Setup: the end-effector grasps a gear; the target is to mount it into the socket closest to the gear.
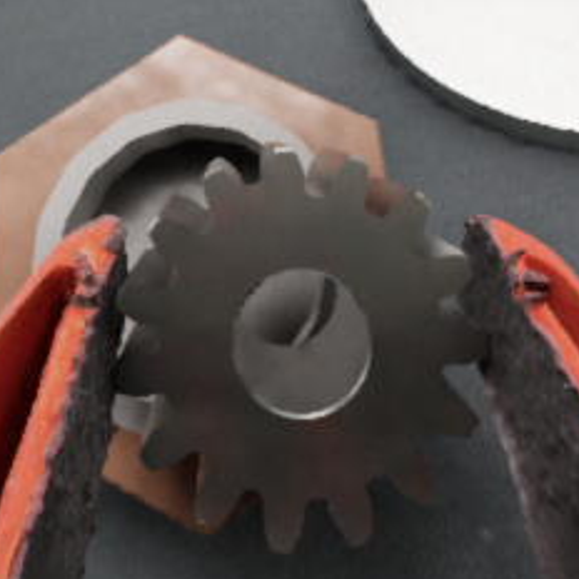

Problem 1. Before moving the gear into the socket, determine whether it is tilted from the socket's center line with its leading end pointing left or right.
left

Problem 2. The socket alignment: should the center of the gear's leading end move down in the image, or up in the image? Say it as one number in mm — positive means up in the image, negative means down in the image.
4.5

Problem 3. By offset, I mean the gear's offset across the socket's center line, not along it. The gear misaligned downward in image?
Yes

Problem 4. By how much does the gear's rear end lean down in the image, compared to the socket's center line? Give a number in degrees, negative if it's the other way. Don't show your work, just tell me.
10.5

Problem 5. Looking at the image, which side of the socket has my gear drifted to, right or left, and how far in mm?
Right, 14.6 mm
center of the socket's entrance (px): [191, 257]
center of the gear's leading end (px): [284, 290]
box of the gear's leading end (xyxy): [140, 142, 430, 448]
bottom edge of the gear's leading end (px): [285, 449]
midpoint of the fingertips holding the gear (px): [290, 279]
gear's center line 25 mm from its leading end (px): [301, 340]
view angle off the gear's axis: 12.8°

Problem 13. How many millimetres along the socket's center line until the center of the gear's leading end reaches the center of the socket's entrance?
Hard to tell from nearly end-on: probably 1 to 15 mm. A look from the side would settle it.
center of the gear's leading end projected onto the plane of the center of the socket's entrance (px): [283, 288]
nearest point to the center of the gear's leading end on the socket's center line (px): [185, 257]
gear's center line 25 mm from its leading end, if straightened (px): [289, 296]
